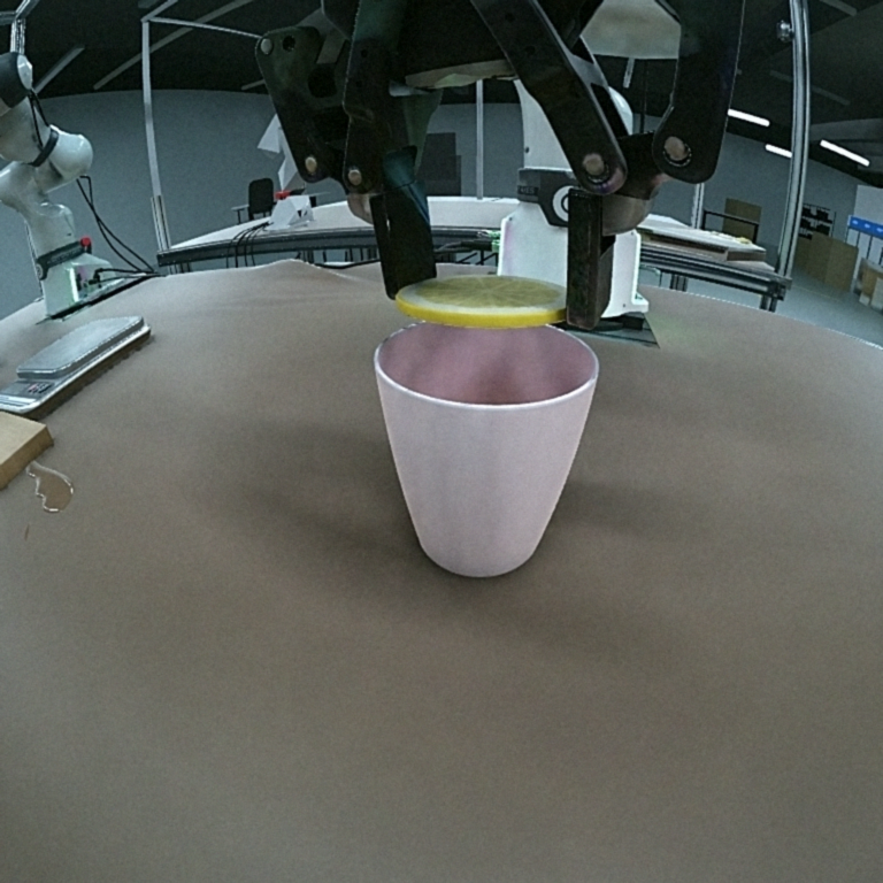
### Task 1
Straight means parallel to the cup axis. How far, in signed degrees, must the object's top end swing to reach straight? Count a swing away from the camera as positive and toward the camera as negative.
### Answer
-3°
